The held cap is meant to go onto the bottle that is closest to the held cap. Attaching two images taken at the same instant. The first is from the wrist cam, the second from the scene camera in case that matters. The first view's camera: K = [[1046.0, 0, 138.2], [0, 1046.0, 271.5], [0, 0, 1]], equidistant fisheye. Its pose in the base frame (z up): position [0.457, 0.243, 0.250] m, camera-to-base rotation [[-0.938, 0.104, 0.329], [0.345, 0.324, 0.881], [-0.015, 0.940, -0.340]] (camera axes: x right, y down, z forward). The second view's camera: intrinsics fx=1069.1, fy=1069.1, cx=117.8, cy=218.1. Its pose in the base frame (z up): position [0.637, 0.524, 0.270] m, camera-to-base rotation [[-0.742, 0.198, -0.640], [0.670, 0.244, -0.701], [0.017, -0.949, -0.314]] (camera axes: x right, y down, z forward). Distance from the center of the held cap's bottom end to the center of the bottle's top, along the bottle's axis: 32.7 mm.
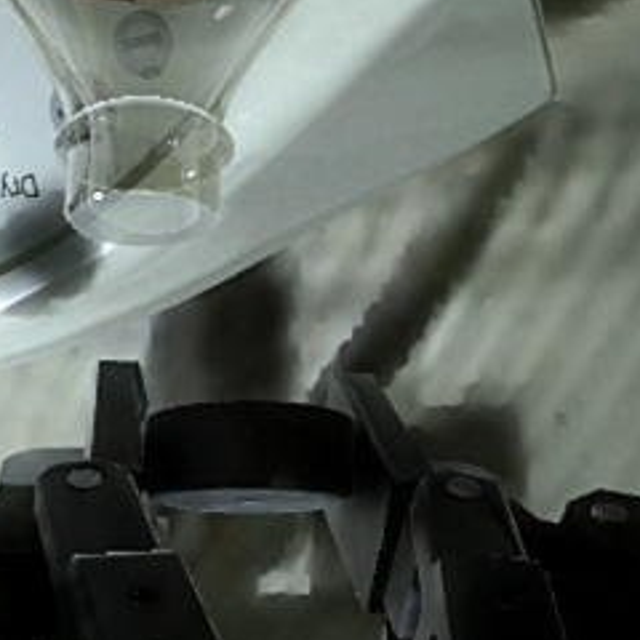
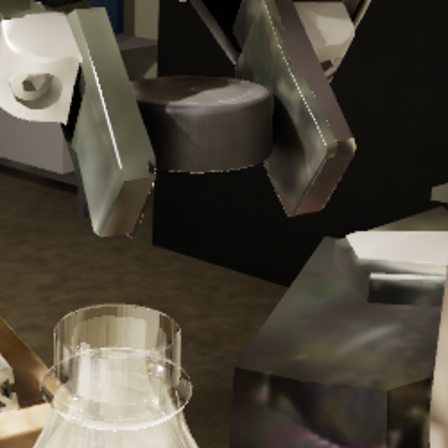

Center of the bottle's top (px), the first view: (142, 220)
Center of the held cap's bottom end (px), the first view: (249, 422)
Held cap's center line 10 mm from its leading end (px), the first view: (248, 490)
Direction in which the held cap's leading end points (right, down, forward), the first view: [0.04, -0.94, 0.34]
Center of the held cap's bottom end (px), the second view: (191, 150)
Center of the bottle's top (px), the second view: (117, 327)
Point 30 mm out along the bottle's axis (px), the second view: (120, 176)
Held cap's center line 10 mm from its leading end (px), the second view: (192, 98)
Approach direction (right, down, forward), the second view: [-0.02, 0.95, 0.31]
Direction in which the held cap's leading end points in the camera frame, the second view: [0.00, 0.95, 0.32]
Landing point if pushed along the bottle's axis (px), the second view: (185, 309)
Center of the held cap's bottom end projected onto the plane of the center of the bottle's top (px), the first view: (245, 213)
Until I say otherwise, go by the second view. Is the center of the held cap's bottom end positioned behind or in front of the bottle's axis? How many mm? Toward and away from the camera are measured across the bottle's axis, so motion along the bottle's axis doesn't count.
Behind, 9.7 mm
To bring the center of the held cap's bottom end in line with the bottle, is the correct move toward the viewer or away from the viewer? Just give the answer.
Toward
